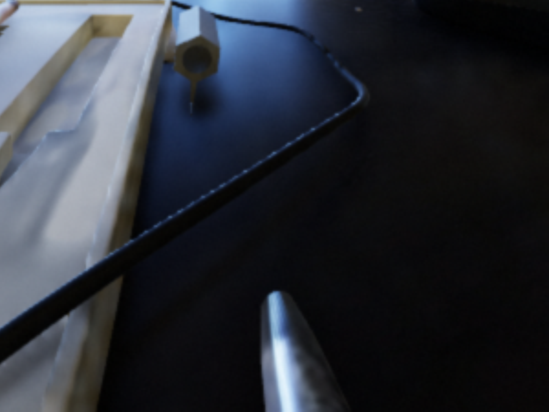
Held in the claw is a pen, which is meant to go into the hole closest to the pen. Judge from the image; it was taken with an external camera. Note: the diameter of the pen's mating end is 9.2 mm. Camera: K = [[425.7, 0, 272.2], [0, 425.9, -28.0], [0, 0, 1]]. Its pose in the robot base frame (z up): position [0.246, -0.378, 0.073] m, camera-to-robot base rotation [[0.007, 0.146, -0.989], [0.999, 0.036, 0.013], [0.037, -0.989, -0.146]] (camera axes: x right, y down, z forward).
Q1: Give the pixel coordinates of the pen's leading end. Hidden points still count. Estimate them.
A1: (277, 306)
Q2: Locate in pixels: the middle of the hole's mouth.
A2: (197, 59)
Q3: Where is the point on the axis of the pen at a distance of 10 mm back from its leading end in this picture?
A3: (300, 393)
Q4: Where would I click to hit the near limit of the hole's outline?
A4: (195, 45)
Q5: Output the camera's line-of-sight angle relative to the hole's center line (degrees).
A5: 20.0 deg
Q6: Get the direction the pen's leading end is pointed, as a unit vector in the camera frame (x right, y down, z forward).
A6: [-0.22, -0.10, 0.97]
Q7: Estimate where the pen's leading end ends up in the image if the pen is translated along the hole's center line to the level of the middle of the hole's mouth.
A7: (223, 50)
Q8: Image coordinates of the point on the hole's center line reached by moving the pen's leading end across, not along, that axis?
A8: (202, 338)
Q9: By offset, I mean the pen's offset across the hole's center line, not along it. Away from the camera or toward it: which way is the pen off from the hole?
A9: toward
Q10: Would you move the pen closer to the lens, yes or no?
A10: No
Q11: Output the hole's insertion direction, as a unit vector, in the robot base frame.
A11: [-0.99, -0.17, 0.00]
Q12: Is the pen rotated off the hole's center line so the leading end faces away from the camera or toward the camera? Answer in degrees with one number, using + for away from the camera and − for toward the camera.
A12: 2.3
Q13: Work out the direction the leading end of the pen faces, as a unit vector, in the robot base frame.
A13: [-0.98, -0.21, -0.05]
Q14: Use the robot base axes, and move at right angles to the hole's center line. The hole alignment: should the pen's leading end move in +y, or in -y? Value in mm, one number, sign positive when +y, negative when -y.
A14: -9
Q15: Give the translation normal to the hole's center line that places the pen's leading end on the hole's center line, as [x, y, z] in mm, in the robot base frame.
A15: [1.5, -8.8, -3.0]
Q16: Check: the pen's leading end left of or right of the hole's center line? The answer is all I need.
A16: right
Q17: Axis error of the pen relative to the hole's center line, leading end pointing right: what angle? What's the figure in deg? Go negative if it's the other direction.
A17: -2.8
